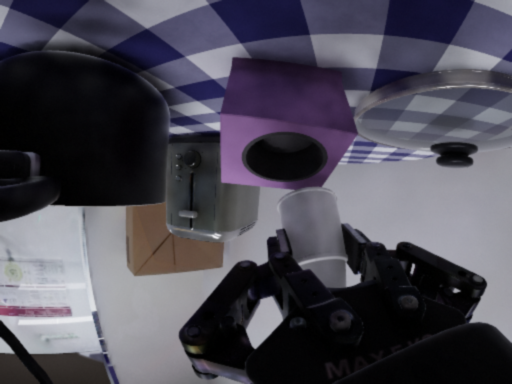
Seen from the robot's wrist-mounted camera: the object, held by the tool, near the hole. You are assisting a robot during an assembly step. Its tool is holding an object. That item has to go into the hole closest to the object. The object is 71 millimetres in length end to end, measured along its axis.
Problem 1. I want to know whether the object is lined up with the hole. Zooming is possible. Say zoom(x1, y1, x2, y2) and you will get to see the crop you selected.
zoom(180, 70, 390, 280)
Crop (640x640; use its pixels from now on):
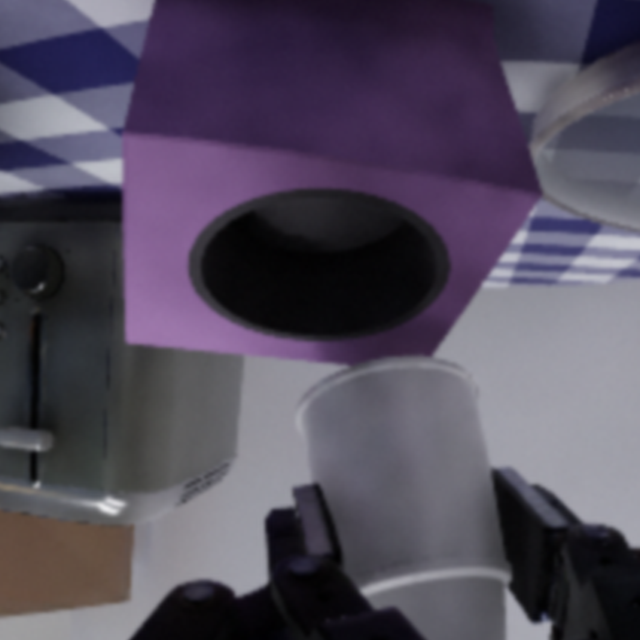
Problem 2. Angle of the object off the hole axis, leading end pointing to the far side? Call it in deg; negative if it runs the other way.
+4
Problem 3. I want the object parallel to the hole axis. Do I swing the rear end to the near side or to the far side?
Far side
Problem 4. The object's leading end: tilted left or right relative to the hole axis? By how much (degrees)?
Left, 7°
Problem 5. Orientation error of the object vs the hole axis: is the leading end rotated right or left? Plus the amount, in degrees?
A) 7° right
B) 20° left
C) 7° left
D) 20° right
C
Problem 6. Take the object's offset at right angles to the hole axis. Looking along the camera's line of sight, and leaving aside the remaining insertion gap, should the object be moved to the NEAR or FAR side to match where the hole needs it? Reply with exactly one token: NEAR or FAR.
NEAR
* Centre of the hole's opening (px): x=319, y=275
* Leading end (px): x=387, y=405
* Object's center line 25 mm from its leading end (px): x=404, y=498
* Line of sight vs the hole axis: 54°
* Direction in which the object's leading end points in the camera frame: [-0.05, -0.83, 0.55]
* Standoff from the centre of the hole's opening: 16 mm
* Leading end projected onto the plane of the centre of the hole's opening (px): x=384, y=349
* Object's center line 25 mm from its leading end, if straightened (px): x=391, y=502
